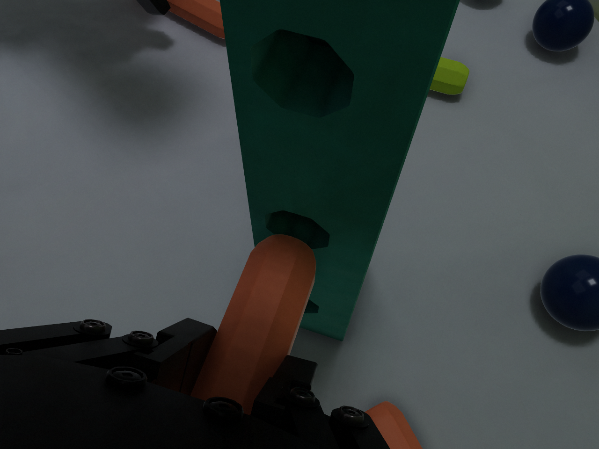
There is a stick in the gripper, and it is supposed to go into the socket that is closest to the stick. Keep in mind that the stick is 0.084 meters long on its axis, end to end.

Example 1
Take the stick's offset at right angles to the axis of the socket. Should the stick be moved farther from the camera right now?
Yes
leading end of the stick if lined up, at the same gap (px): (289, 250)
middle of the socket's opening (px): (296, 230)
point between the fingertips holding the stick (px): (246, 368)
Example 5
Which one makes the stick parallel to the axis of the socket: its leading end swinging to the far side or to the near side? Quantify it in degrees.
0°
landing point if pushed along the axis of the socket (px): (298, 227)
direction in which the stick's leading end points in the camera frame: [0.32, -0.83, 0.45]
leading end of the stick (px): (290, 246)
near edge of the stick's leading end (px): (295, 235)
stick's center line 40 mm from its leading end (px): (238, 383)
